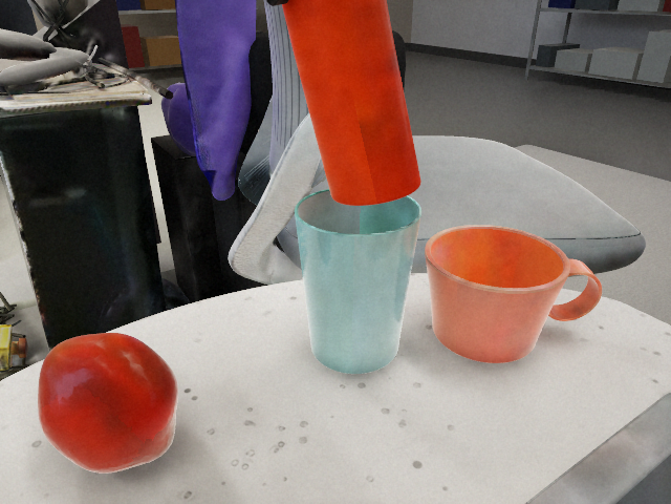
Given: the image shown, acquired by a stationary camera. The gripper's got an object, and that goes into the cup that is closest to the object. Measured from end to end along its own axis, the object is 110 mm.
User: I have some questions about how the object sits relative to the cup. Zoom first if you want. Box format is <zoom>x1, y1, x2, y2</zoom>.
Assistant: <zoom>120, 0, 450, 330</zoom>
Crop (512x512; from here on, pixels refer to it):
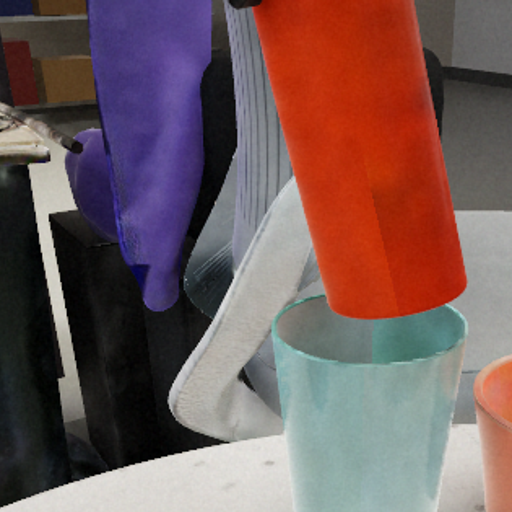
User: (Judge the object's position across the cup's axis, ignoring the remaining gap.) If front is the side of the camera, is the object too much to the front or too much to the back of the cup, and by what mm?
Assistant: Too much to the back, 2.4 mm.
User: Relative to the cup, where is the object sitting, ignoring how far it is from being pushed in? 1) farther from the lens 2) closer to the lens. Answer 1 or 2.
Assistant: 1
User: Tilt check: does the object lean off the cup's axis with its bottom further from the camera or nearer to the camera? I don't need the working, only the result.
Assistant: nearer
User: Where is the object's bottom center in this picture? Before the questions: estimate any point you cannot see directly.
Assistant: [397, 296]
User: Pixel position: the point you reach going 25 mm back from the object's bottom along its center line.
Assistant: [381, 192]
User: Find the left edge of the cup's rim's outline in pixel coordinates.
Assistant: [275, 321]
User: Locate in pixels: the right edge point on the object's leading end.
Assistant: [468, 285]
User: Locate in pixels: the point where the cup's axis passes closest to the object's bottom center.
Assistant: [370, 299]
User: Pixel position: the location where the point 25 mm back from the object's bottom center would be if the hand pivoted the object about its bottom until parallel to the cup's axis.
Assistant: [401, 192]
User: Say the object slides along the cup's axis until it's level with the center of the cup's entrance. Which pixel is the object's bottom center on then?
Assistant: [397, 320]
